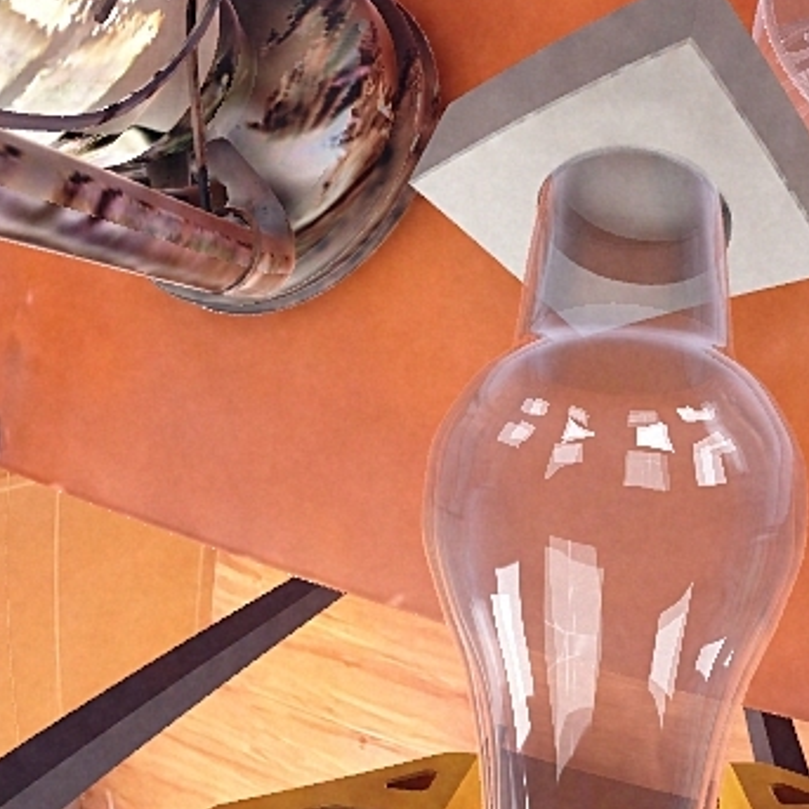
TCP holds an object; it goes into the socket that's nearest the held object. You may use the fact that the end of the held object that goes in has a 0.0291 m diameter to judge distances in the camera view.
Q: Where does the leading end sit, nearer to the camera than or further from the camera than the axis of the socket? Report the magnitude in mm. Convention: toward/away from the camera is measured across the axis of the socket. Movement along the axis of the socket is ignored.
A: Nearer, 9.1 mm

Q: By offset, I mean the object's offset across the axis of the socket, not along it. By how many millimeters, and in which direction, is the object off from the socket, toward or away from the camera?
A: 9.1 mm toward the camera

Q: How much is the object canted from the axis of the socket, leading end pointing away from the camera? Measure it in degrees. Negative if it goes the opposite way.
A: -8

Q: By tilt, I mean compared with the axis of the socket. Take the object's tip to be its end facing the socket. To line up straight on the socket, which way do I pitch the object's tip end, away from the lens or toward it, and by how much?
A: Away from the lens, 8°

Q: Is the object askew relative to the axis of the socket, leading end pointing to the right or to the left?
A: Left

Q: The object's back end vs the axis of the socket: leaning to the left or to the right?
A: Right
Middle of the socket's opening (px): (633, 222)
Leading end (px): (630, 202)
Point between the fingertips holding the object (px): (600, 787)
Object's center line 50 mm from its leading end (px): (616, 515)
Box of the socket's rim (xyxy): [537, 147, 731, 284]
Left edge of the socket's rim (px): (536, 202)
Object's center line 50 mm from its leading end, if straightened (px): (565, 491)
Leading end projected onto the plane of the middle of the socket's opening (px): (635, 183)
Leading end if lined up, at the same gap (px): (629, 241)
